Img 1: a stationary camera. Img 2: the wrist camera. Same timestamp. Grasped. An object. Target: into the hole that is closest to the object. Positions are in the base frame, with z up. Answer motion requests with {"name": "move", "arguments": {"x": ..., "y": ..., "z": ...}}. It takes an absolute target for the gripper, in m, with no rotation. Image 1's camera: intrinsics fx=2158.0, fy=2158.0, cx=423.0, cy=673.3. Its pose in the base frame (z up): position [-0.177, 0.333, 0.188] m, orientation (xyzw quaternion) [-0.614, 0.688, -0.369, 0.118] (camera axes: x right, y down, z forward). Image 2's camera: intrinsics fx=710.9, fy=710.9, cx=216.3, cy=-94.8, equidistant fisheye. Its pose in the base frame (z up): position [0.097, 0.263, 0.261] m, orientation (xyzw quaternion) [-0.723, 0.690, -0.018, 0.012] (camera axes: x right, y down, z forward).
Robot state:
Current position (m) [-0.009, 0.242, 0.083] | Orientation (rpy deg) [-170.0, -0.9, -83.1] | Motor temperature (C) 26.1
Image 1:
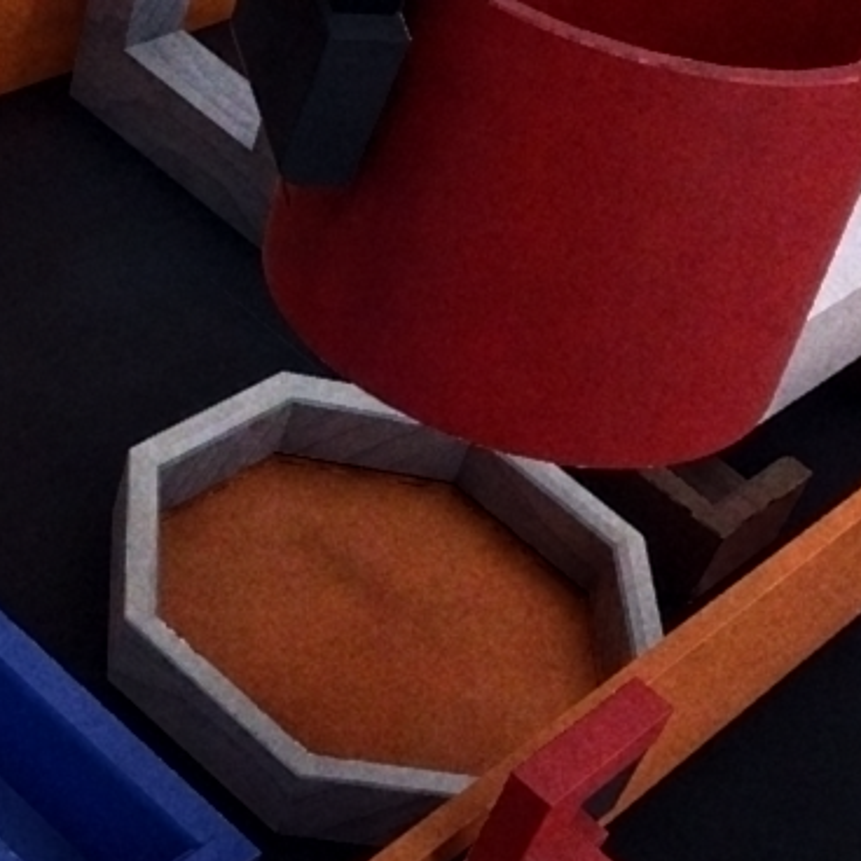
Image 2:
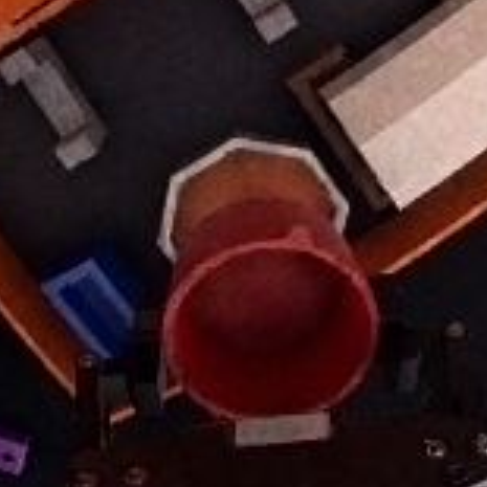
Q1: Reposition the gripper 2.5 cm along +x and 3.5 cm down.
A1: {"name": "move", "arguments": {"x": 0.016, "y": 0.242, "z": 0.048}}
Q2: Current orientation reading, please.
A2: [-170.0, -0.9, -83.1]
